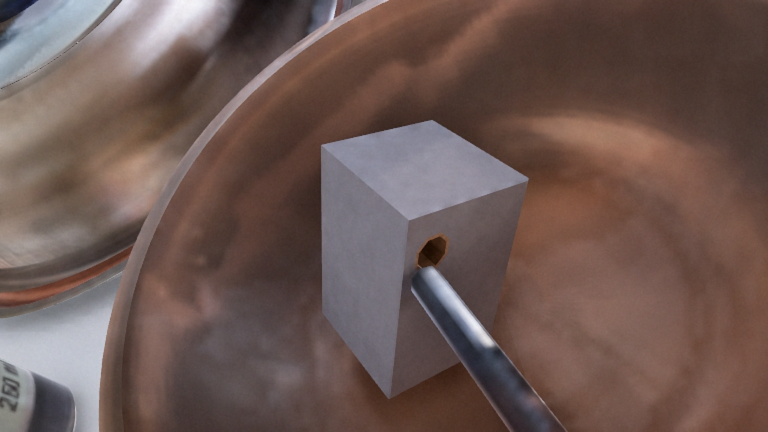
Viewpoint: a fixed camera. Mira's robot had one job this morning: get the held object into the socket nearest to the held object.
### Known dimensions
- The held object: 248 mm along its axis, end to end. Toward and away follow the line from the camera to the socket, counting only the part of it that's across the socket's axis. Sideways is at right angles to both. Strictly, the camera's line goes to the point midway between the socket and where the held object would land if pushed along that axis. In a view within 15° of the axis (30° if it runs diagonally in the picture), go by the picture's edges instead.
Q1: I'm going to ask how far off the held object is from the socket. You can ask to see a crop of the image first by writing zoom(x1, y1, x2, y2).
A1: zoom(380, 220, 530, 370)
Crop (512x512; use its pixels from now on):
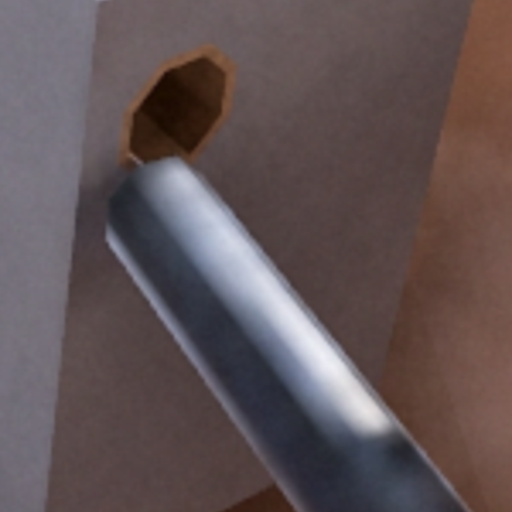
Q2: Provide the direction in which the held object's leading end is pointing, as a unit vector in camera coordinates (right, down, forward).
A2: [-0.34, -0.44, 0.83]
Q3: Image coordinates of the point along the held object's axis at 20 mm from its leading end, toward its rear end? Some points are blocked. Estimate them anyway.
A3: [284, 381]
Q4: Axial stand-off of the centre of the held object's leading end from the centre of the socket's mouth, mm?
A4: 2 mm
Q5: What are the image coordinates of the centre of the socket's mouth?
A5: [177, 114]
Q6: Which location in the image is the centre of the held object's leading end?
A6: [151, 203]
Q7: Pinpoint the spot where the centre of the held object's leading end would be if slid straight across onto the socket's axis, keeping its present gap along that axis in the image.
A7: [191, 126]
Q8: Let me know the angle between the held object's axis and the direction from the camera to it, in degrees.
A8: 42
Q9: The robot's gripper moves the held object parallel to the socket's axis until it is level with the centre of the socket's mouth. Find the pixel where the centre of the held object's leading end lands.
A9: [138, 191]
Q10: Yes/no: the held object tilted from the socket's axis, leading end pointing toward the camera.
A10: No
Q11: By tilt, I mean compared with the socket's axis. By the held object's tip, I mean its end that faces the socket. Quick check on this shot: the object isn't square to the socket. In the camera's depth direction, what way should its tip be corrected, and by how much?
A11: Toward the camera, 14°
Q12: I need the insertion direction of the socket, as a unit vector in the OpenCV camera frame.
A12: [-0.55, -0.49, 0.67]
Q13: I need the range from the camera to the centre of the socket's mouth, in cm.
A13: 12.6 cm
